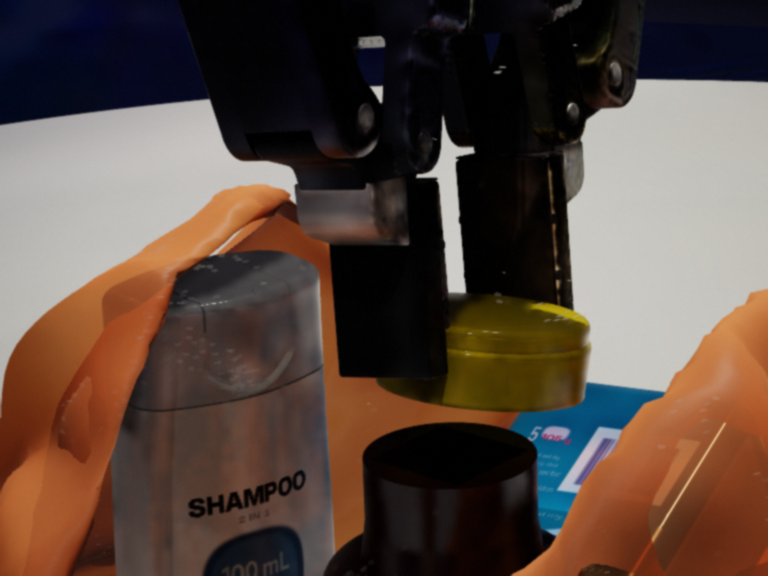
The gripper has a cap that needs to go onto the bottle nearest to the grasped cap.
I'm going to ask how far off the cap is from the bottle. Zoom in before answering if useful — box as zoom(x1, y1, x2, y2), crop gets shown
zoom(270, 206, 640, 576)
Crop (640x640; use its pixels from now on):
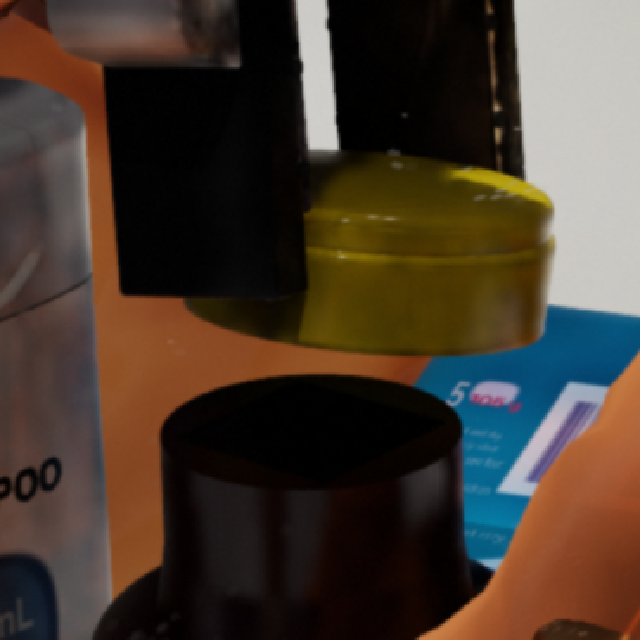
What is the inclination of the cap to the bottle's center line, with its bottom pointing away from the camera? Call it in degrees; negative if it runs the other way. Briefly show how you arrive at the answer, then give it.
Bottom at (363, 315)
10 mm back along its center line: (371, 226)
If it were straight, that would be at (361, 230)
The difference has a component of 5.1 px further from the camera
At about 3.17 px/mm, that's 5.1 / 3.17 = 1.6 mm
Its top leans asin(1.6 / 10) = 9° that way, so its bottom points nearer to the camera
Answer: -9
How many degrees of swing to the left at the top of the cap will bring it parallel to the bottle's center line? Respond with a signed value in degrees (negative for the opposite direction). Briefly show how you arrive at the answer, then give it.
Bottom at (363, 315)
10 mm back along its center line: (371, 226)
If it were straight, that would be at (361, 230)
The difference has a component of 9.7 px to the right
At about 9.09 px/mm, that's 9.7 / 9.09 = 1.1 mm
Its top leans asin(1.1 / 10) = 6° that way, so its bottom points to the left
Answer: 6
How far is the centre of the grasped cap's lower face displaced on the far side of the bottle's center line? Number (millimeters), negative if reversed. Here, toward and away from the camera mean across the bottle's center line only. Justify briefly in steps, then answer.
Bottom at (363, 315), bottle at (311, 430)
Gap along the axis ≈ 6.9 mm
Pushed straight on, it lands at (365, 373)
Its miss has a component of 55.9 px further from the camera
Scale that way ≈ 3.46 px/mm
Offset = 55.9 / 3.46 = 16.2 mm
Answer: 16.2
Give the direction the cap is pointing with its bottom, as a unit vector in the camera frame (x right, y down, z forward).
[-0.08, 0.98, 0.18]
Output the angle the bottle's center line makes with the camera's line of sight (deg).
67 degrees
